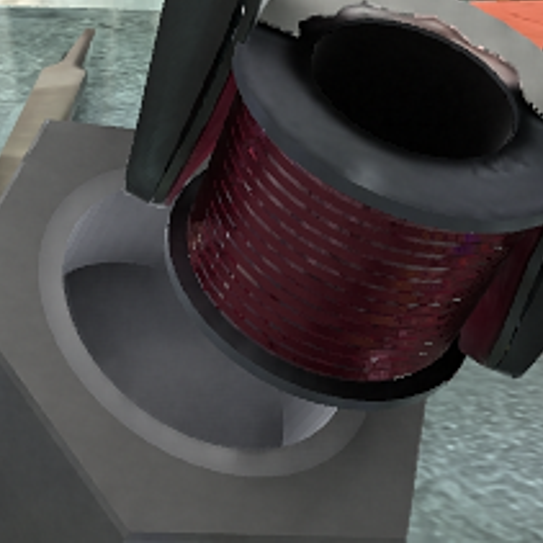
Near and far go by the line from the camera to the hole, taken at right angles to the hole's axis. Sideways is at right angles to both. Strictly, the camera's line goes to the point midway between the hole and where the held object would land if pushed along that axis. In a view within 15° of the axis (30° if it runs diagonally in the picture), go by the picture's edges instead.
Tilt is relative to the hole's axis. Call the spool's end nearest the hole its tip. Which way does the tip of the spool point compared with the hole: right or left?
Right
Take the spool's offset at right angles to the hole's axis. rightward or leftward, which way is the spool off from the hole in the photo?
rightward
